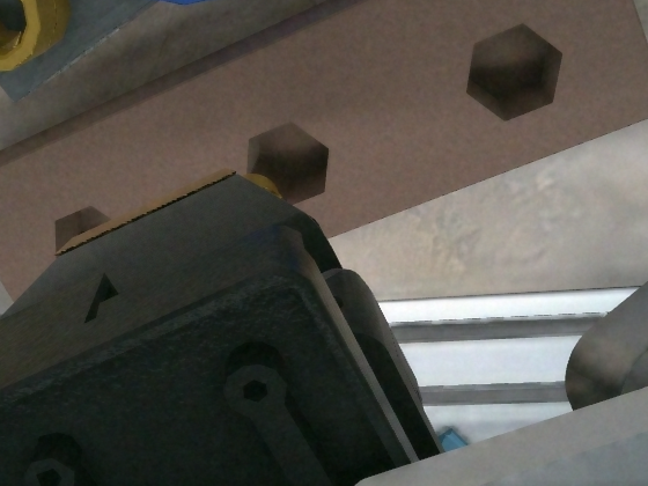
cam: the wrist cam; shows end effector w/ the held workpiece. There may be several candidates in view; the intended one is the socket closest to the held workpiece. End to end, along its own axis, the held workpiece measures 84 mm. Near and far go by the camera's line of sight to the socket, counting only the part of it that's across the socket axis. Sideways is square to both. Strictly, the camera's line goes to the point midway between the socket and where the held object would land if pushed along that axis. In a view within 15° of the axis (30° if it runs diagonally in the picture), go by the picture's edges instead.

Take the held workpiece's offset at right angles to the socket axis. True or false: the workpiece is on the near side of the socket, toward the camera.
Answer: True
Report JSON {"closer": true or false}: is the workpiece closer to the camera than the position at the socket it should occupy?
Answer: {"closer": true}
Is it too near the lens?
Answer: Yes
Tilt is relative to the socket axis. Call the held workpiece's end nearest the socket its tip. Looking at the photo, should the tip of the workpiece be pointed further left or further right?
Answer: It should be pointed further right.
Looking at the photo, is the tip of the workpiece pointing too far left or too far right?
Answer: It's pointing too far left.
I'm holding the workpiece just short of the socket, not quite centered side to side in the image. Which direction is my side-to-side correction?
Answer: Rightward.
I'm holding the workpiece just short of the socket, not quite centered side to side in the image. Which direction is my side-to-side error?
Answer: Leftward.
